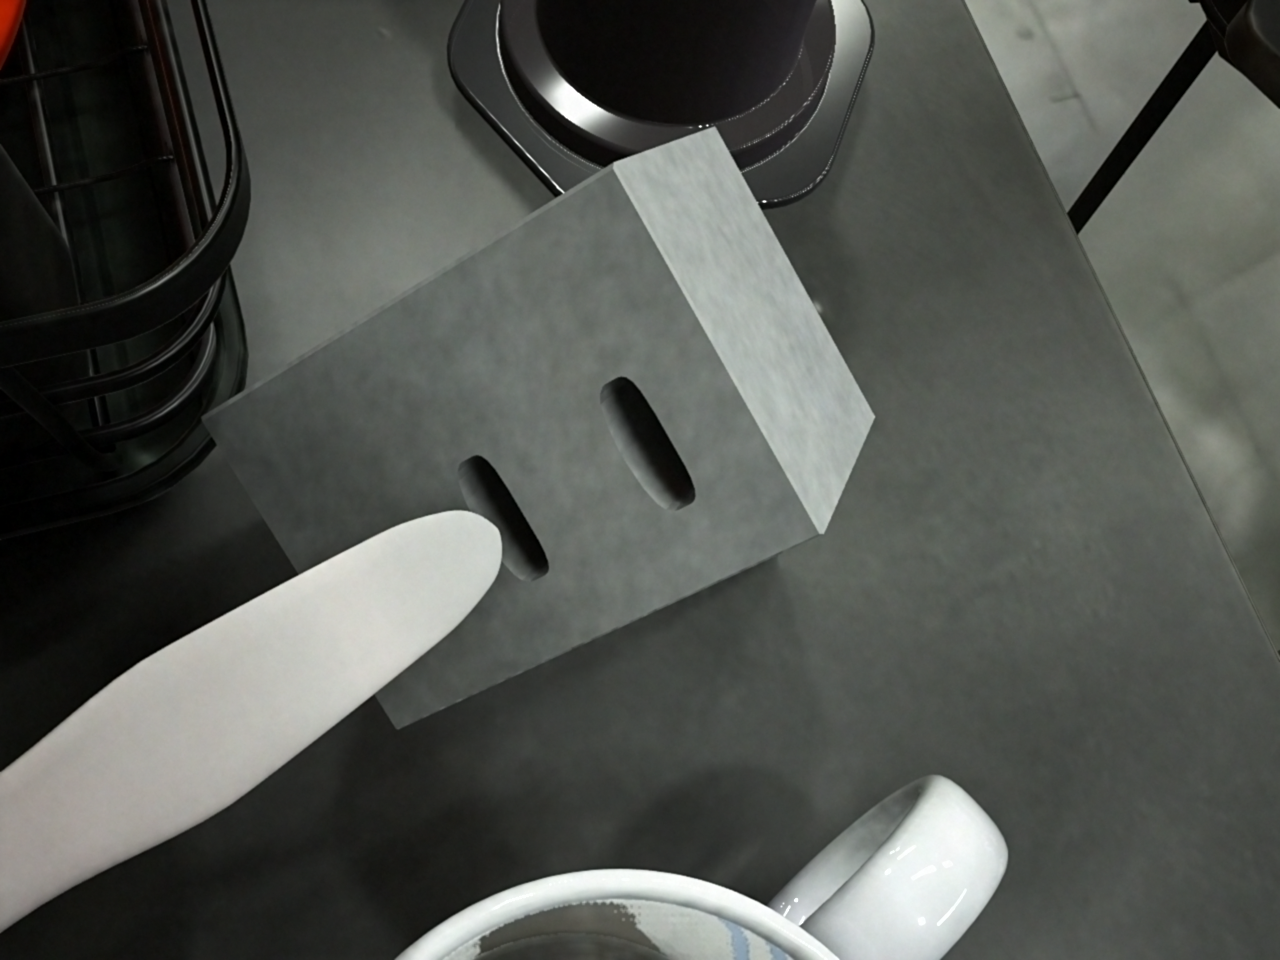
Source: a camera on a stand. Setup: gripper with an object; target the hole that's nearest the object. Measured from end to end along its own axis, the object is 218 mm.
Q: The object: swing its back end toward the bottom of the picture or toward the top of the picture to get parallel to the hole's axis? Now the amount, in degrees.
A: 2.8 degrees down
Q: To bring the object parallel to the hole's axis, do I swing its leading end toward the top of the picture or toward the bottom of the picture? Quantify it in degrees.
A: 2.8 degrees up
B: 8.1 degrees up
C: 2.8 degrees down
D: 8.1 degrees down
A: A
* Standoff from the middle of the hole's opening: 15.8 mm
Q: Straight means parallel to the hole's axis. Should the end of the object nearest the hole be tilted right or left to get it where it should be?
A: left
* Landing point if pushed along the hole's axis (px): [534, 494]
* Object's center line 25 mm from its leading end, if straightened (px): [411, 609]
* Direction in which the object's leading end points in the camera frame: [0.34, -0.25, 0.91]
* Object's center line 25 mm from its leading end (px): [396, 597]
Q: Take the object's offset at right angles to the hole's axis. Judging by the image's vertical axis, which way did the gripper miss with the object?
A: Up
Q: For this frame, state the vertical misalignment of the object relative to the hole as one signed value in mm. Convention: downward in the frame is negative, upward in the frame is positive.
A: +4.4 mm
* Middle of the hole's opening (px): [500, 520]
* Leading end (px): [493, 533]
